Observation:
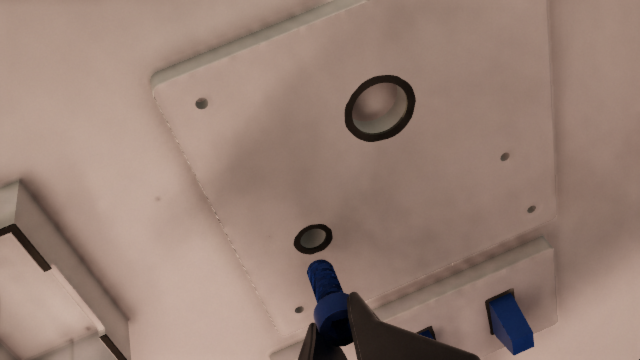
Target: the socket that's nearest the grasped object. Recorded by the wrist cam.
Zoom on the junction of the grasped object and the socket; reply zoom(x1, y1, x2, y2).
zoom(200, 180, 370, 350)
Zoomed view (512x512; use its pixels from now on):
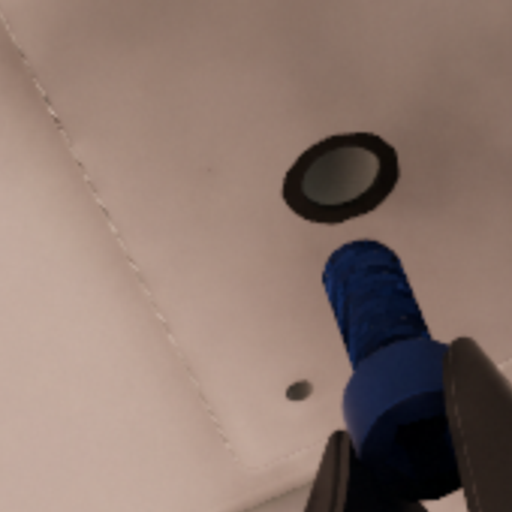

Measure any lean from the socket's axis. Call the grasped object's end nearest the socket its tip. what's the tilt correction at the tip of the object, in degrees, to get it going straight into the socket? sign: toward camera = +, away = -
+10°

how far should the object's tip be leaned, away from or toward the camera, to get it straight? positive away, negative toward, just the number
-10°

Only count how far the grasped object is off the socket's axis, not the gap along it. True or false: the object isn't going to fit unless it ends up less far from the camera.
True

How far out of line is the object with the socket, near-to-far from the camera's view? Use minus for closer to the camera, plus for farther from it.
+2 mm

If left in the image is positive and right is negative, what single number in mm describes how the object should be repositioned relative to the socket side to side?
-2 mm

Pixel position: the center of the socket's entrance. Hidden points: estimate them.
[341, 178]

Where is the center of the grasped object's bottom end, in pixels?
[361, 272]

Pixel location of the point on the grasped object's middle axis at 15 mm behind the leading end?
[396, 359]

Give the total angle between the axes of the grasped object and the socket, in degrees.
10
